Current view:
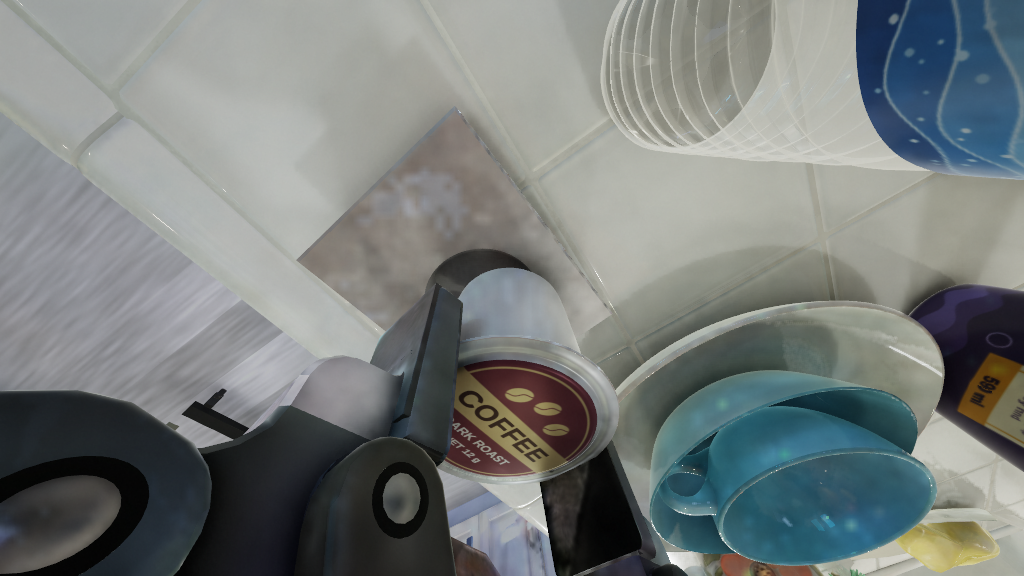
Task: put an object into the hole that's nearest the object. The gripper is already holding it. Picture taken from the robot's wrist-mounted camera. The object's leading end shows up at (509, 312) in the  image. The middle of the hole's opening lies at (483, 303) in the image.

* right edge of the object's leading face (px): (561, 311)
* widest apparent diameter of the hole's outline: 116 px
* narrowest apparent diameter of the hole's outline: 101 px
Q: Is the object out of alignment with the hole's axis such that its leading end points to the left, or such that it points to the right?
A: right
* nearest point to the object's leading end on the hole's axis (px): (483, 306)
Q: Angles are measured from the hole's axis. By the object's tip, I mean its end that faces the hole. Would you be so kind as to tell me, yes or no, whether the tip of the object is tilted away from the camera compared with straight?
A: No
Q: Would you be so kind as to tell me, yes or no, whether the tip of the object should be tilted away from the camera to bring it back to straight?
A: Yes
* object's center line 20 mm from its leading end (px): (508, 350)
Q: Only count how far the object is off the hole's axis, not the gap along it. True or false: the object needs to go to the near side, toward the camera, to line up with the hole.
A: True
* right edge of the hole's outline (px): (540, 299)
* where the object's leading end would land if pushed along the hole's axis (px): (508, 309)
